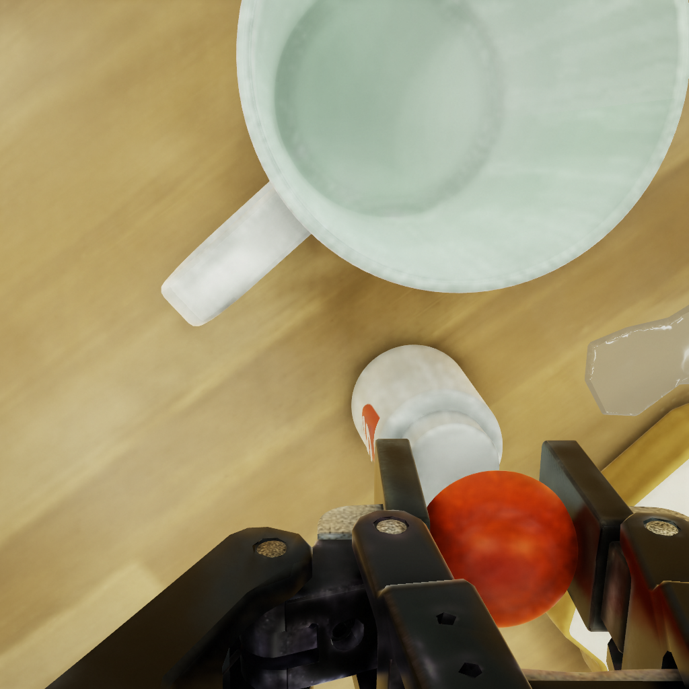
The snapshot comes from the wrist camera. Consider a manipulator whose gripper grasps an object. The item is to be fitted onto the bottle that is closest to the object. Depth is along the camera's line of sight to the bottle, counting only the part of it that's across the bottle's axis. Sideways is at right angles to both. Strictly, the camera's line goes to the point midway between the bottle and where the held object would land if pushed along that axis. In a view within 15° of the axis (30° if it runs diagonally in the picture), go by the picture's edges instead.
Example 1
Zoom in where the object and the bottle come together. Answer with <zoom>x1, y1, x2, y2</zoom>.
<zoom>320, 340, 660, 680</zoom>
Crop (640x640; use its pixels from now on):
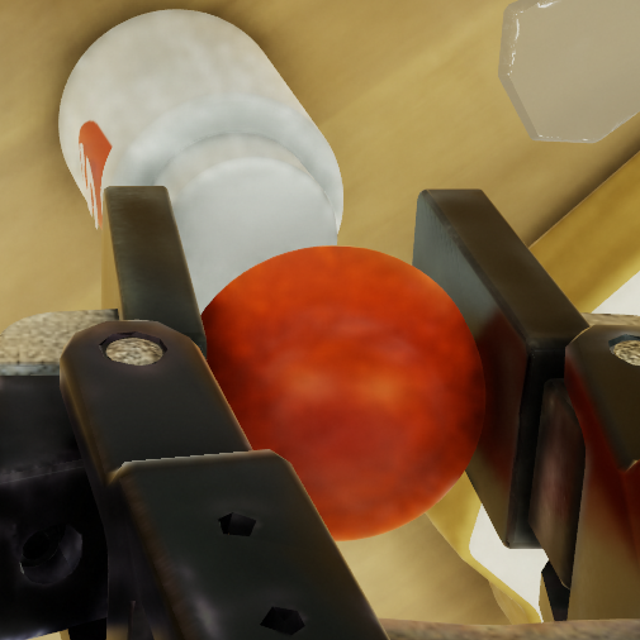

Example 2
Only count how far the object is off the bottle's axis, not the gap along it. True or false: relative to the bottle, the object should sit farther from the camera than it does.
False

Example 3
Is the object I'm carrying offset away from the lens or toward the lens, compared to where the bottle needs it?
It's offset away from the lens.
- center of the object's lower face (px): (325, 377)
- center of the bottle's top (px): (249, 245)
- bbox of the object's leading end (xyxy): [177, 242, 472, 504]
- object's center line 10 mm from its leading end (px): (346, 433)
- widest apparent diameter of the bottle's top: 187 px
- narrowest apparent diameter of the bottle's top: 168 px
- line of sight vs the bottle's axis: 27°
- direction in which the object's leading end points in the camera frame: [-0.02, -0.28, 0.96]
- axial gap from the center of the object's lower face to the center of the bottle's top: 29 mm
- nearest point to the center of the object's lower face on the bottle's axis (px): (319, 358)
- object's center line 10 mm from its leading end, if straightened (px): (356, 428)
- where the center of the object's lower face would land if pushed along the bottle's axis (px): (254, 261)
